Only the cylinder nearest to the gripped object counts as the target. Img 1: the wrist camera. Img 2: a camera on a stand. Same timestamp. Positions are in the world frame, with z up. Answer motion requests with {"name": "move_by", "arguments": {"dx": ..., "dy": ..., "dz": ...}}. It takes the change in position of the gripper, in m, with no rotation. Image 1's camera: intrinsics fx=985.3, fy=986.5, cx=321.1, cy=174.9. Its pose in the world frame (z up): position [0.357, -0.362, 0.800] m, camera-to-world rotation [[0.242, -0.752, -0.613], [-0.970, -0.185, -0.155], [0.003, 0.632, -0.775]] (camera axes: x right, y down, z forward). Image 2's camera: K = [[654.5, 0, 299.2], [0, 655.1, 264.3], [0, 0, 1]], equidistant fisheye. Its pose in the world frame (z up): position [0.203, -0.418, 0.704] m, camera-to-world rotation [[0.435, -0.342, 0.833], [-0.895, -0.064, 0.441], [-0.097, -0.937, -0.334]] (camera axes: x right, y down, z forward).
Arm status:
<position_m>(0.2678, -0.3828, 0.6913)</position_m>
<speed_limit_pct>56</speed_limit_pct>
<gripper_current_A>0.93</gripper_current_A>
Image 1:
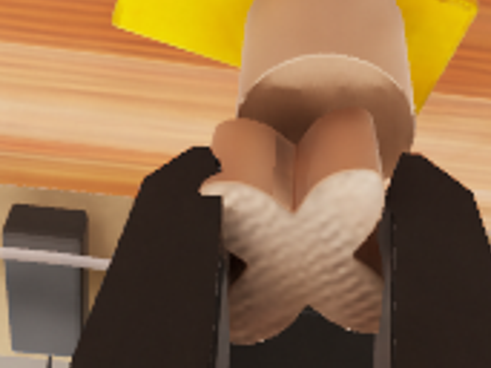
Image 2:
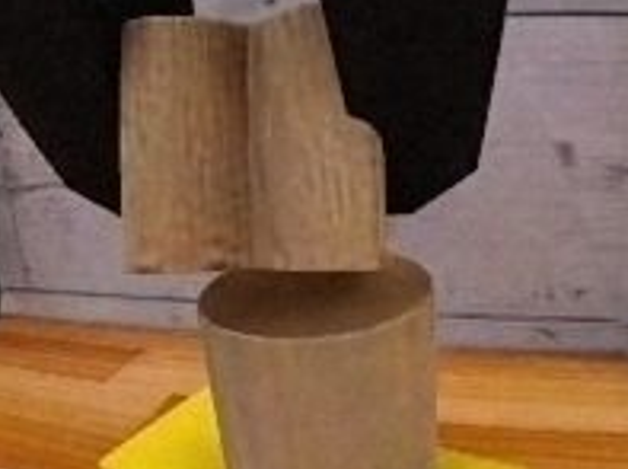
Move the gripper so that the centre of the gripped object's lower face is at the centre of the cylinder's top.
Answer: {"name": "move_by", "arguments": {"dx": 0.0076, "dy": -0.0017, "dz": -0.0053}}
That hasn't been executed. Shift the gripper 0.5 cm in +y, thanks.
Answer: {"name": "move_by", "arguments": {"dx": 0.0000, "dy": 0.0050, "dz": 0.0000}}
